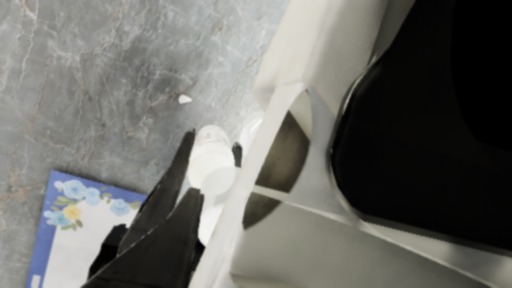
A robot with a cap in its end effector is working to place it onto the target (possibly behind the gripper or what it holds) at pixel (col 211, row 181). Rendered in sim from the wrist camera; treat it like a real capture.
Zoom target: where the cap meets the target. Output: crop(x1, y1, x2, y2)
crop(180, 150, 290, 260)
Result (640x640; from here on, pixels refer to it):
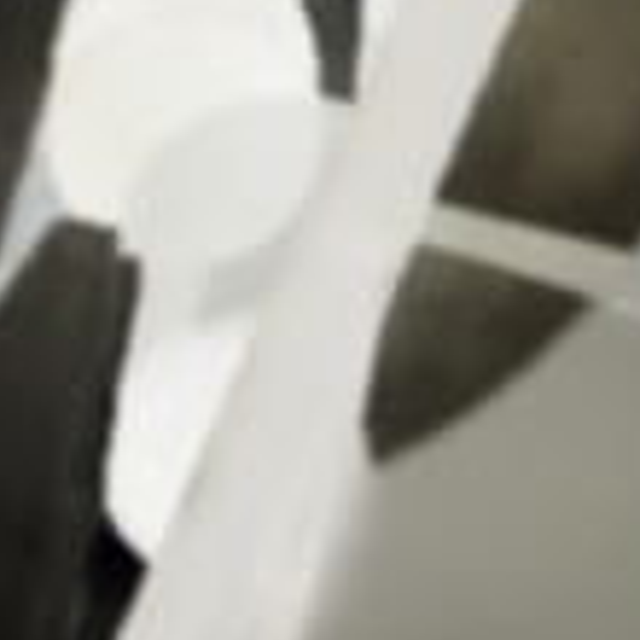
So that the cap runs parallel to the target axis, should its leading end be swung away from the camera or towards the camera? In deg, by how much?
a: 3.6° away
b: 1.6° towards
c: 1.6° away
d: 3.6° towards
a
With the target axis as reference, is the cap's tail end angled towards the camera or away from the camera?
Away
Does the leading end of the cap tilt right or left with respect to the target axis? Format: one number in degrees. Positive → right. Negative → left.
-0.4
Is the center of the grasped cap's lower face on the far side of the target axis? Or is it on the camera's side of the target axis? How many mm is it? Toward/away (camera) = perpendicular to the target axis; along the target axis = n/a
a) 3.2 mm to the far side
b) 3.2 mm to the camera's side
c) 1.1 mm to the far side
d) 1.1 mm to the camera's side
c
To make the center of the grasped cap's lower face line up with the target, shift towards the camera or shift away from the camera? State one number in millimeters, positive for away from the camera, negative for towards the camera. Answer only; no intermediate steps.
-1.1
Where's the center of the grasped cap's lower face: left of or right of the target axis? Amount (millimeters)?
7.9 mm right
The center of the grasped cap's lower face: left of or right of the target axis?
Right
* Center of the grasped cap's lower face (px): (280, 231)
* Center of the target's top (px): (183, 181)
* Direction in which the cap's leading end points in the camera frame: [-0.09, -0.42, 0.90]
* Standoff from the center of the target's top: 5.8 mm
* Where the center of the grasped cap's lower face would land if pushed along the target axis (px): (279, 196)
